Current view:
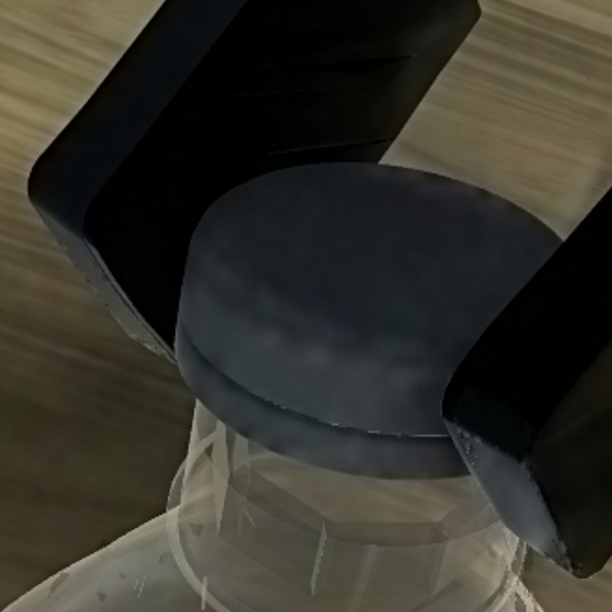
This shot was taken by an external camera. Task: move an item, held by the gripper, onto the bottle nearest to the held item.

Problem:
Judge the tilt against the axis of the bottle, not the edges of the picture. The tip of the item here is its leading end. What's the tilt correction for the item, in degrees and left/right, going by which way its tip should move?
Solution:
2.1° left
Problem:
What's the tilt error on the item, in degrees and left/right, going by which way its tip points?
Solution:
2.1° right
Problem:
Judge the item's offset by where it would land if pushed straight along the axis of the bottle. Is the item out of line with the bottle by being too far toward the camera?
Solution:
Yes
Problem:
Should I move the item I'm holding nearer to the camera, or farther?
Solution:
I should move it farther.
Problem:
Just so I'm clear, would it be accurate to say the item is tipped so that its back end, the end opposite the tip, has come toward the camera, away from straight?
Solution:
No
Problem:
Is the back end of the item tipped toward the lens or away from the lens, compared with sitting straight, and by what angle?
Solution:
Away from the lens, 6.8°
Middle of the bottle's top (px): (371, 436)
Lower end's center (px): (378, 367)
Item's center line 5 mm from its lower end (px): (390, 305)
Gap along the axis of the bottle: 7.5 mm
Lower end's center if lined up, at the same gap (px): (390, 356)
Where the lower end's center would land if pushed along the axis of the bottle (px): (360, 448)
